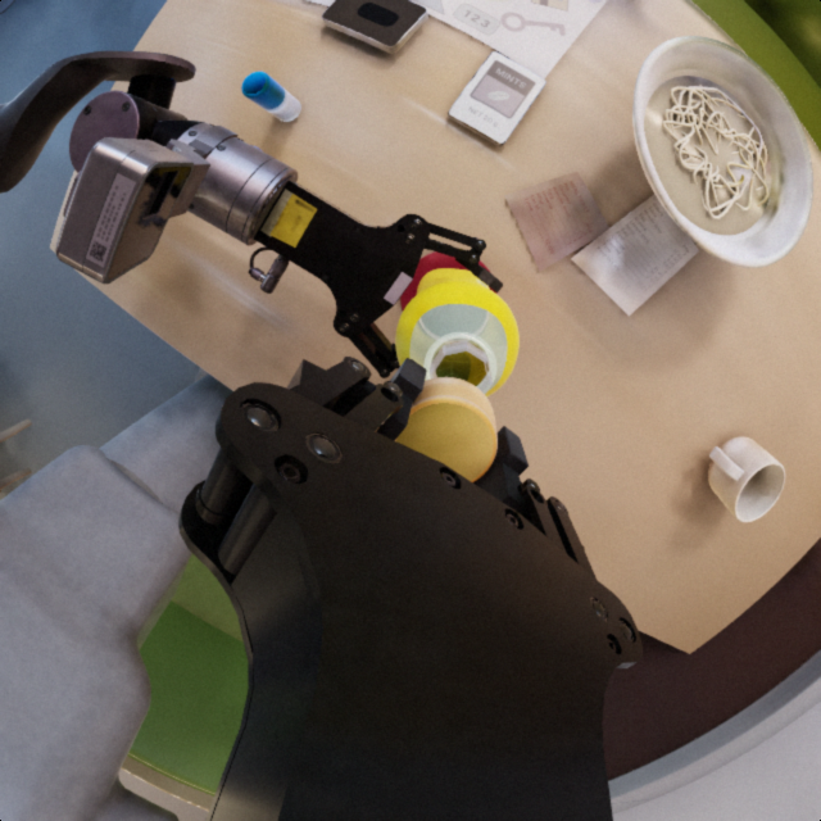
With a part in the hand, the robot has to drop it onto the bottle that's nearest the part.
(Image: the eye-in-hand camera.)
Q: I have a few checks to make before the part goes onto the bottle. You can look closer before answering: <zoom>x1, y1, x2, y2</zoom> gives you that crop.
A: <zoom>370, 320, 540, 490</zoom>
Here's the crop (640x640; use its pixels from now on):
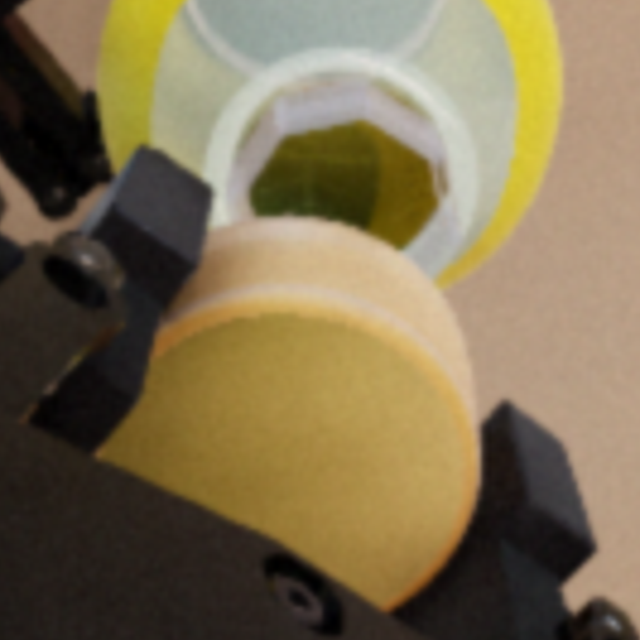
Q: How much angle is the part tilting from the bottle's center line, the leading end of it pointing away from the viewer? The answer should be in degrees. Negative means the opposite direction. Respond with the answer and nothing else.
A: -1
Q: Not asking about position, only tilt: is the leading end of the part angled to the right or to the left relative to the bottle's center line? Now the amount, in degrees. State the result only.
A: right, 1°
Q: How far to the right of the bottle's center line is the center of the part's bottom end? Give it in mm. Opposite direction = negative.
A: -6.4
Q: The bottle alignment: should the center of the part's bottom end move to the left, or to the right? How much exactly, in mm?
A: right, 6.4 mm
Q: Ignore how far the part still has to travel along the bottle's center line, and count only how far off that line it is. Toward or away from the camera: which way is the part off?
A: Away from the camera
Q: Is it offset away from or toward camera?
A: Away
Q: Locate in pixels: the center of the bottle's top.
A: (344, 221)
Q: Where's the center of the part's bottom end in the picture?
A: (285, 388)
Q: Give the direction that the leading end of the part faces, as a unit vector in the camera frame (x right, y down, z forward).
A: [0.09, -0.40, 0.91]
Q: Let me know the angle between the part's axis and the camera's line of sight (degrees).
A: 26°
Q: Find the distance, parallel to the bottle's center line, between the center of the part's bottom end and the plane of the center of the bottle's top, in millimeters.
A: 37.1 mm
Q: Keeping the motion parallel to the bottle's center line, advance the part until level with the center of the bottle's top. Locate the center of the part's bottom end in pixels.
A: (286, 244)
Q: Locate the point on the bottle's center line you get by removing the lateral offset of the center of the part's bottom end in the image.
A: (358, 361)
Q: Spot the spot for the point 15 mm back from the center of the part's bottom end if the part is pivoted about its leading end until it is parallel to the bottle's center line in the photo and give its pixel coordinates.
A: (283, 471)
